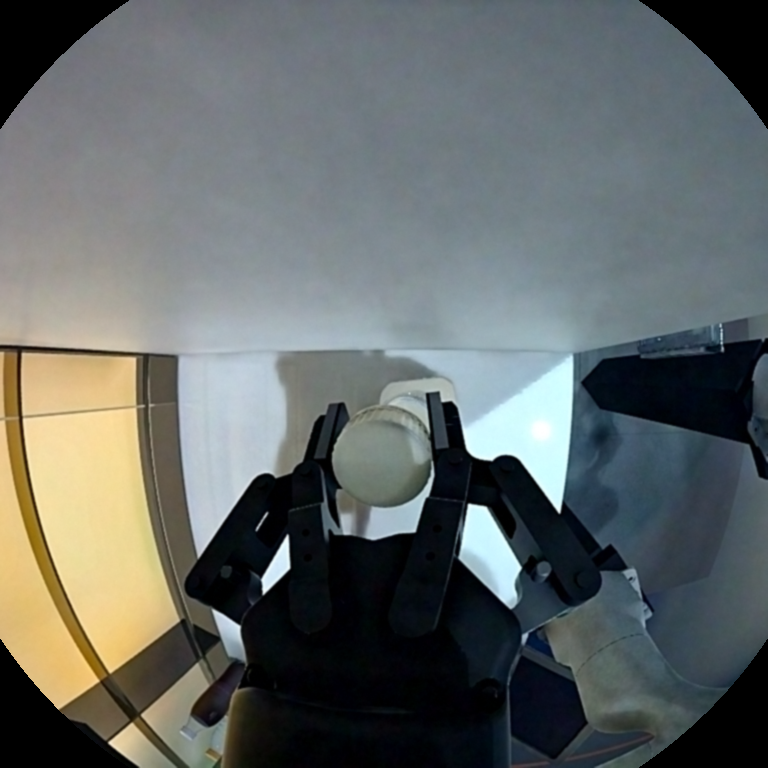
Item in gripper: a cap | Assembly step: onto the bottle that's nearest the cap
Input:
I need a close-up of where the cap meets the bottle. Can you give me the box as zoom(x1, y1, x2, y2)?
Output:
zoom(320, 340, 480, 500)
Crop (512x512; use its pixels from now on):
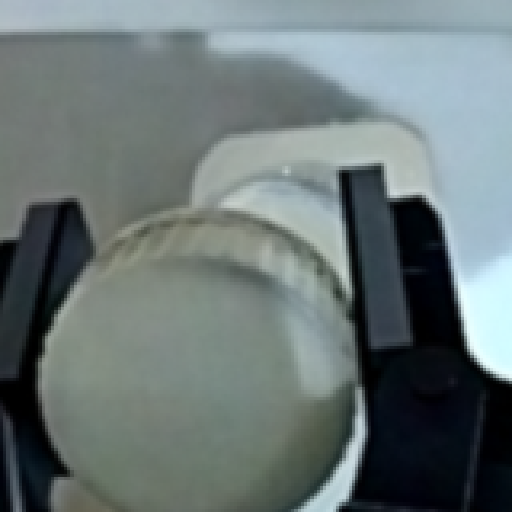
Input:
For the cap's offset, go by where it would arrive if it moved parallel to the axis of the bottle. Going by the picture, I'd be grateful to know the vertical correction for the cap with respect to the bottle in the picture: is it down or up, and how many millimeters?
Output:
Up, 2.1 mm
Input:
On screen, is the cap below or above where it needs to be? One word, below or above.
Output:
below
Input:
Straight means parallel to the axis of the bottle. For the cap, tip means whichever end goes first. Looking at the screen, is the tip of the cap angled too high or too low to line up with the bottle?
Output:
Too high
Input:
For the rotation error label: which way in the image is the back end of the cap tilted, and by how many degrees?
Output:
Right, 5°
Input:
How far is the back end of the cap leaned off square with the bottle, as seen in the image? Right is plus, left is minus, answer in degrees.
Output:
5°
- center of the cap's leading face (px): (212, 347)
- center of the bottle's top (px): (271, 295)
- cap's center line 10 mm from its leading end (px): (203, 377)
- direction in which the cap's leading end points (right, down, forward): [0.12, -0.20, 0.97]
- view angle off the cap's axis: 24°
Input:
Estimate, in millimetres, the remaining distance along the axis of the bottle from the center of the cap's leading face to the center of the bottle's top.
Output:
Hard to tell when looking along the axis: about 27 to 45 mm. A side view would help.
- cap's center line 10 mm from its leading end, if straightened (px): (196, 364)
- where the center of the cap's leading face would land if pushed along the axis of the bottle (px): (251, 306)
